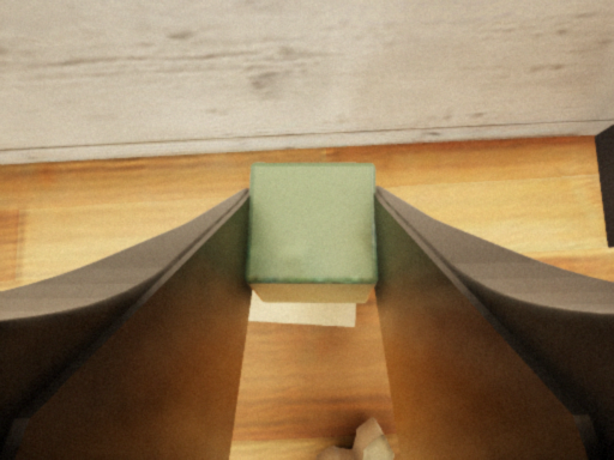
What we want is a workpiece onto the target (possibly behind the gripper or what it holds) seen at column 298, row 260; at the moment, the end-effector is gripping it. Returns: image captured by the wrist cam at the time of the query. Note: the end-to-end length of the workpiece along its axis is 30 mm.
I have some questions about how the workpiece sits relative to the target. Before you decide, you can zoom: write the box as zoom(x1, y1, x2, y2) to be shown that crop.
zoom(160, 110, 460, 410)
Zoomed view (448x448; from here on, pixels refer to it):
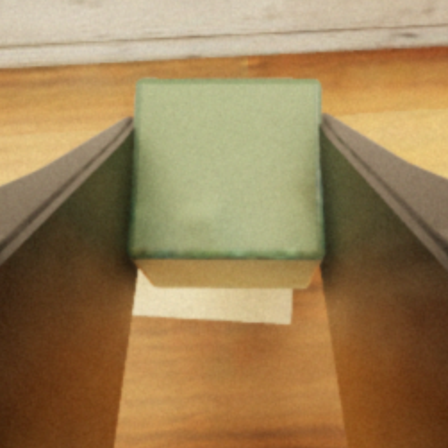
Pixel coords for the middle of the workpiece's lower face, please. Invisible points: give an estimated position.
(230, 213)
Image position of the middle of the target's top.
(207, 224)
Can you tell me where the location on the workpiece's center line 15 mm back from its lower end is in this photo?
(229, 191)
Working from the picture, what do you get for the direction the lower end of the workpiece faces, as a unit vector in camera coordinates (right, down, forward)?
[0.03, 0.29, 0.96]
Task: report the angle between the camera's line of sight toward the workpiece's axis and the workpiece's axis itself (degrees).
14
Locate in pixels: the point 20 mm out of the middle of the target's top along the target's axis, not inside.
(203, 213)
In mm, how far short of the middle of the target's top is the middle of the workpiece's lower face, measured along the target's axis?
Unclear when looking along the axis: about 25 to 42 mm. A look from the side would help.
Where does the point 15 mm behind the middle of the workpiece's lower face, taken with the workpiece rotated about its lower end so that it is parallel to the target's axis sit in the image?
(230, 201)
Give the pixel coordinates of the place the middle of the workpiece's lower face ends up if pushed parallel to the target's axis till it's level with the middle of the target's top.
(231, 229)
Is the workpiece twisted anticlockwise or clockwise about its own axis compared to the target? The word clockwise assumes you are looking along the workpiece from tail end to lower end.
Anticlockwise
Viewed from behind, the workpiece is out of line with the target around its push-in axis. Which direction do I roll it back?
Clockwise
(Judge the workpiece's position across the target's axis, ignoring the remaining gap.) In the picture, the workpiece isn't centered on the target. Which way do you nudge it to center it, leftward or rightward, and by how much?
Leftward, 6 mm
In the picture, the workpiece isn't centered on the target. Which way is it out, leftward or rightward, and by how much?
Rightward, 6 mm
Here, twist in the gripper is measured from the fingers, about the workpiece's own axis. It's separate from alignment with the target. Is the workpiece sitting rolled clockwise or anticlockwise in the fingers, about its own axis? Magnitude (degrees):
1° clockwise
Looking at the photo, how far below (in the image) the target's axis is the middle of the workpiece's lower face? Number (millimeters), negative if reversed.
1
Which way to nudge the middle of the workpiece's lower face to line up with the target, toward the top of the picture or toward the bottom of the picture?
Up
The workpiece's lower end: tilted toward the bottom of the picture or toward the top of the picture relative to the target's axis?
Down
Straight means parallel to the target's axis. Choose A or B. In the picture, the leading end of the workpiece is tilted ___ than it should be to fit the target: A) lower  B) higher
A
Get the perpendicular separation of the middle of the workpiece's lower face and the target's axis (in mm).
6
